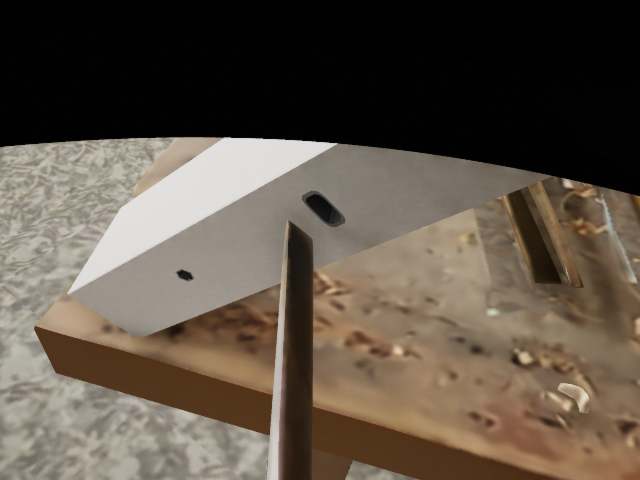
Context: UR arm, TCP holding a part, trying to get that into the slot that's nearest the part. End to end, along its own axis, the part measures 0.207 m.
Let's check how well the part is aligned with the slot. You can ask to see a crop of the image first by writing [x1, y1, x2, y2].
[210, 160, 390, 340]
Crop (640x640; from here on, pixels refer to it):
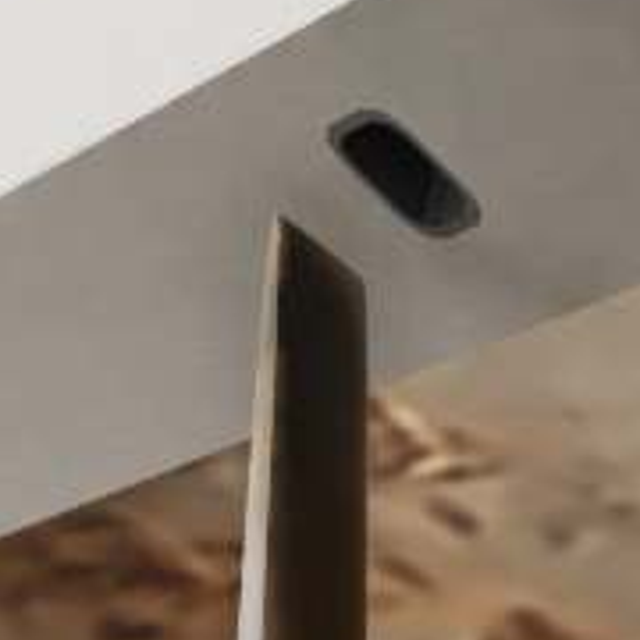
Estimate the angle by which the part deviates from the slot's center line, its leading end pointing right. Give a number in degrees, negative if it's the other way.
-11
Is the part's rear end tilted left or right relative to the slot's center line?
right
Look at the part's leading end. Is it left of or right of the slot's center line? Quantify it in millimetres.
4 mm left
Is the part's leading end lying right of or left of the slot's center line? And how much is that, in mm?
4 mm left
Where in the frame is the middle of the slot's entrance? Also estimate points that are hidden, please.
(404, 175)
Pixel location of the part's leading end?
(320, 248)
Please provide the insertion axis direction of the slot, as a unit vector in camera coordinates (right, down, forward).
[0.19, -0.73, 0.65]
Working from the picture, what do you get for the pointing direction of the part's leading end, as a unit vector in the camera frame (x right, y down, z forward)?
[0.01, -0.75, 0.66]
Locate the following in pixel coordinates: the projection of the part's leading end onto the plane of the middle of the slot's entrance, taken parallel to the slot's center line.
(344, 166)
